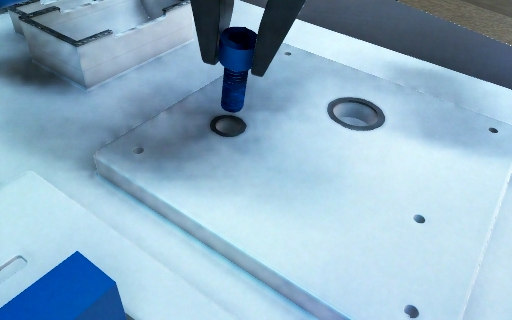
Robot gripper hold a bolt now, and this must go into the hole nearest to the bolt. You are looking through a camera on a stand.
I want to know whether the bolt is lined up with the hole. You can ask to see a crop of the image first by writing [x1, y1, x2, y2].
[140, 20, 290, 170]
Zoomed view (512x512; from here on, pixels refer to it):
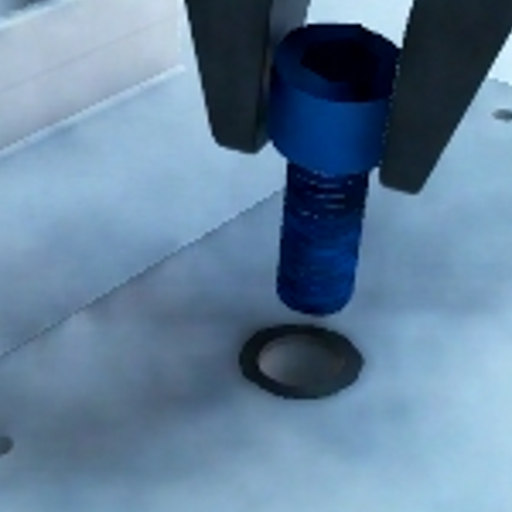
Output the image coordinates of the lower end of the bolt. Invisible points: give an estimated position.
[314, 292]
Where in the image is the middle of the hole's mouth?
[301, 360]
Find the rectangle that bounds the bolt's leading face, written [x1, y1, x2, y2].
[276, 266, 352, 319]
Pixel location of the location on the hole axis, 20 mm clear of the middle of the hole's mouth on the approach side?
[304, 187]
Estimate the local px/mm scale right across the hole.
9.7
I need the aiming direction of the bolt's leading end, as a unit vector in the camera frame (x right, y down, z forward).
[-0.13, 0.63, 0.76]
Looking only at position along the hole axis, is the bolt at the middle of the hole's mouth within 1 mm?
No
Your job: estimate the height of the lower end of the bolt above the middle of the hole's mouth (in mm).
5.3 mm
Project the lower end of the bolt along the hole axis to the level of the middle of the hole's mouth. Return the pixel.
[313, 335]
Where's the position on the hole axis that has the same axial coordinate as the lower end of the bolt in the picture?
[301, 317]
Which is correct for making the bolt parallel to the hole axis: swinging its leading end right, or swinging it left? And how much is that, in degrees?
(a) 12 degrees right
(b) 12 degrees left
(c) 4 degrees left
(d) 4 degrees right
d
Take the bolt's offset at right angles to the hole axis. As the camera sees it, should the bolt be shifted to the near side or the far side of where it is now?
the near side
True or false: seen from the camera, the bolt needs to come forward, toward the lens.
True
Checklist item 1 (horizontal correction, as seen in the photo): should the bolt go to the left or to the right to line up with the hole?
Left
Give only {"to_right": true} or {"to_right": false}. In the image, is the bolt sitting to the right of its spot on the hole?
{"to_right": true}
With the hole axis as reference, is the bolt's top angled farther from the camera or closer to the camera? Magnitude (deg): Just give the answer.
Closer, 9 degrees
